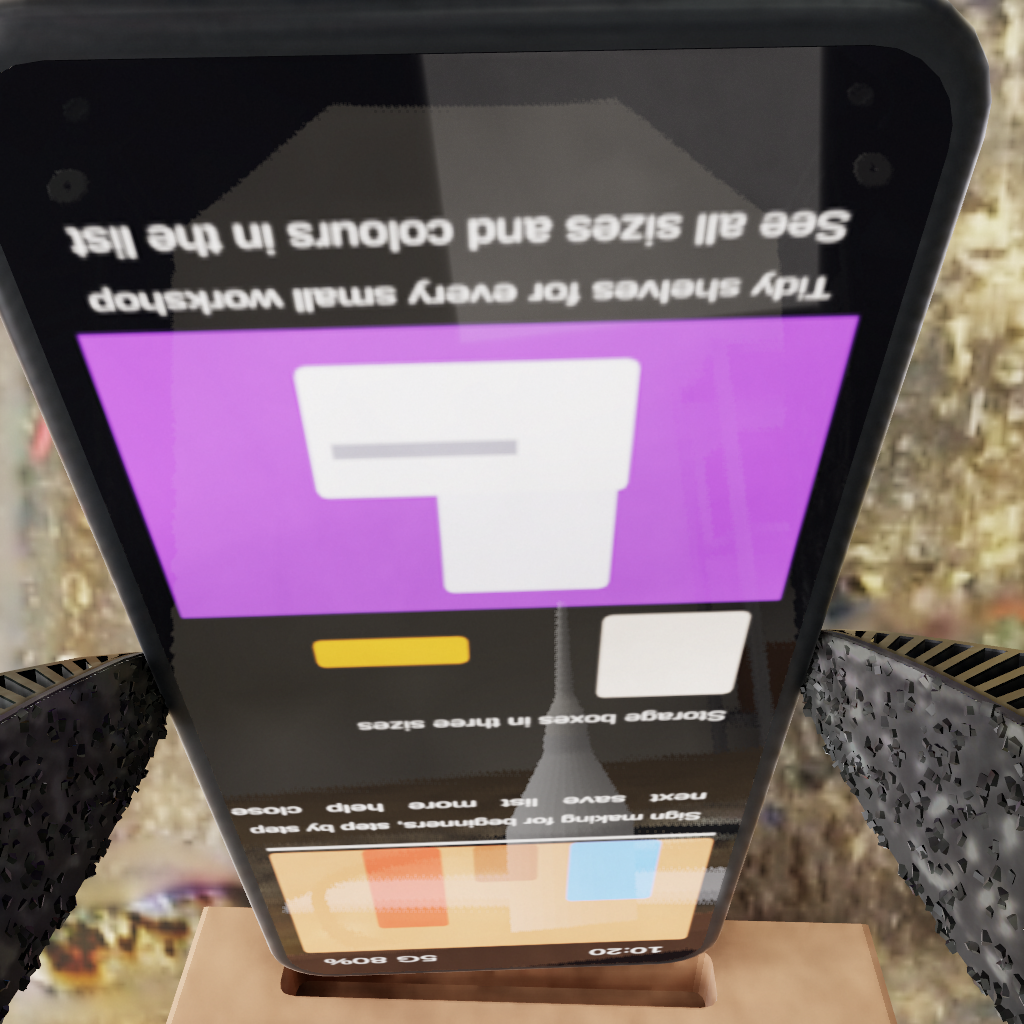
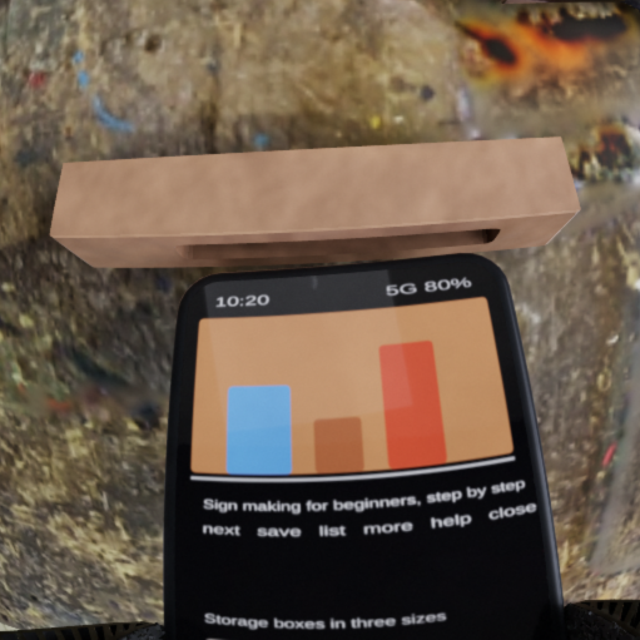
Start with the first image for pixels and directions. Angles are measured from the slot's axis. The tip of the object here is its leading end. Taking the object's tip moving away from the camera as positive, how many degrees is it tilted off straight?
11°

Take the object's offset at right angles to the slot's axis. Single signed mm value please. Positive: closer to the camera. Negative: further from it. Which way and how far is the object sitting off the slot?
-2

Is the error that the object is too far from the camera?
Yes

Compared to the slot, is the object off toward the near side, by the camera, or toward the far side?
Toward the far side, 2 mm.

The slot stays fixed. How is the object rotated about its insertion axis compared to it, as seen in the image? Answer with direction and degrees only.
counterclockwise 4 degrees

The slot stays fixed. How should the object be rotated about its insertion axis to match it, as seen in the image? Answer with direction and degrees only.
clockwise 4 degrees

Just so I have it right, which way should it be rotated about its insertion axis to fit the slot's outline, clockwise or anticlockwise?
Clockwise
